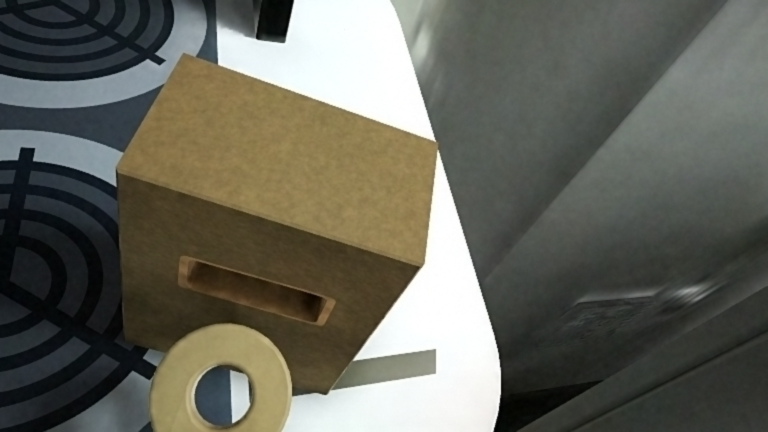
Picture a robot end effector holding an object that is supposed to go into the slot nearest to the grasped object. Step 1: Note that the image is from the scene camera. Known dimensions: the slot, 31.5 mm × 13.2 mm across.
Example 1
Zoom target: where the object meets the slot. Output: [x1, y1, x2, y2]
[130, 202, 360, 432]
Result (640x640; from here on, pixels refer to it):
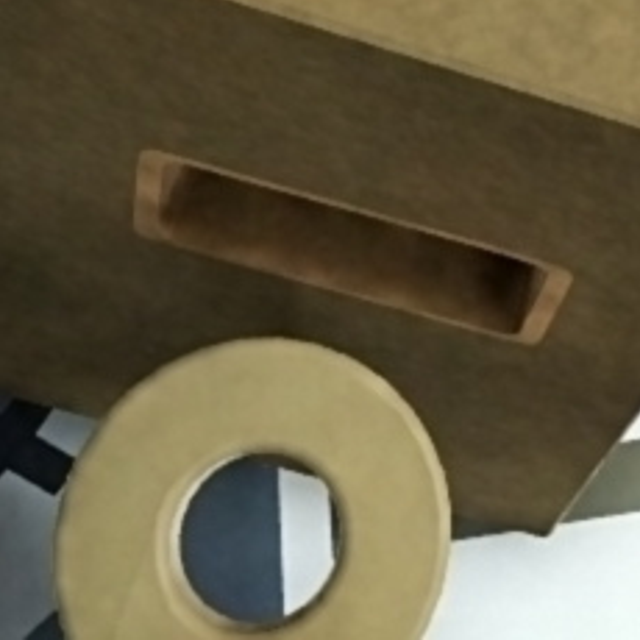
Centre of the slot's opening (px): (350, 252)
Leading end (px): (315, 346)
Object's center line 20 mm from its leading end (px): (234, 605)
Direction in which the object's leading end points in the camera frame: [0.24, -0.93, 0.29]
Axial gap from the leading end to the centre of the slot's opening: 0.8 cm
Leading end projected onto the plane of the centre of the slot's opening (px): (343, 259)
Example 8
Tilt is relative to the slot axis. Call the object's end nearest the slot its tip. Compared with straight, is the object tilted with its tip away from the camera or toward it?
It's tilted with its tip toward the camera.
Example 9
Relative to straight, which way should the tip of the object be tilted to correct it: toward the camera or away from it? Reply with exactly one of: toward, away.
away
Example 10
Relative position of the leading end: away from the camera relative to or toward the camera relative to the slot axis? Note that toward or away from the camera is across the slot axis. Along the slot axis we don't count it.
Away
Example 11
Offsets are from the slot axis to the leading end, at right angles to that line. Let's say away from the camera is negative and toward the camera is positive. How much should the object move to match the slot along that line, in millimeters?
+1 mm
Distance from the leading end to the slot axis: 0.2 cm
